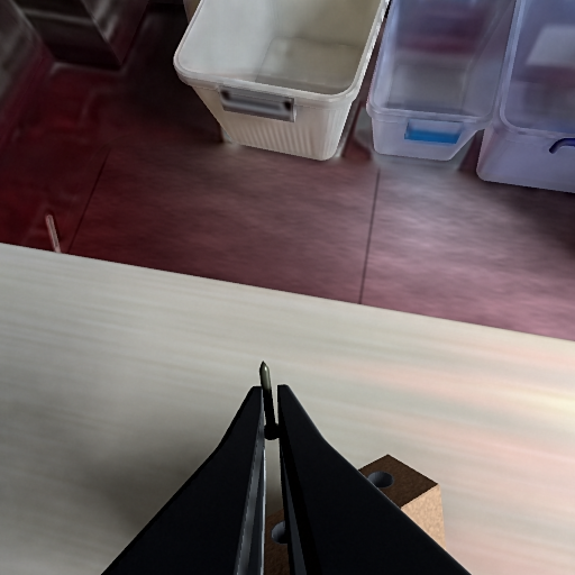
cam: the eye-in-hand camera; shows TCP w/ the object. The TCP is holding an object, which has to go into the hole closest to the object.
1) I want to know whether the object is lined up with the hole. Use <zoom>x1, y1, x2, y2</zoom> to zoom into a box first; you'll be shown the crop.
<zoom>130, 265, 440, 575</zoom>
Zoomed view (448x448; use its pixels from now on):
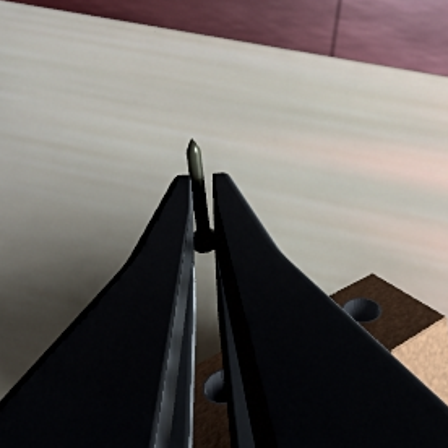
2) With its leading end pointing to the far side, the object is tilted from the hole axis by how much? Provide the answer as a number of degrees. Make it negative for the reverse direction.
18
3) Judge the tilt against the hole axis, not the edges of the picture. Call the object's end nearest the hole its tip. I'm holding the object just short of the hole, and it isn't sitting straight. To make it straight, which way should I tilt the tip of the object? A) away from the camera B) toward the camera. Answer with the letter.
B
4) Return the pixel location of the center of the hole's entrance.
[225, 385]
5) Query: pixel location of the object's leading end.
[204, 241]
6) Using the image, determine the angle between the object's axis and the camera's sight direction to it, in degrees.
45
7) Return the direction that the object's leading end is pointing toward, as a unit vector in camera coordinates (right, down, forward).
[0.08, 0.91, 0.41]
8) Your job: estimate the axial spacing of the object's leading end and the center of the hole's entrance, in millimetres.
32
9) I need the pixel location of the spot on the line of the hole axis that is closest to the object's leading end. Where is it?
[204, 241]
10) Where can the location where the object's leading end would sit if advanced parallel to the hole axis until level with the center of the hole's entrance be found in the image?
[226, 385]
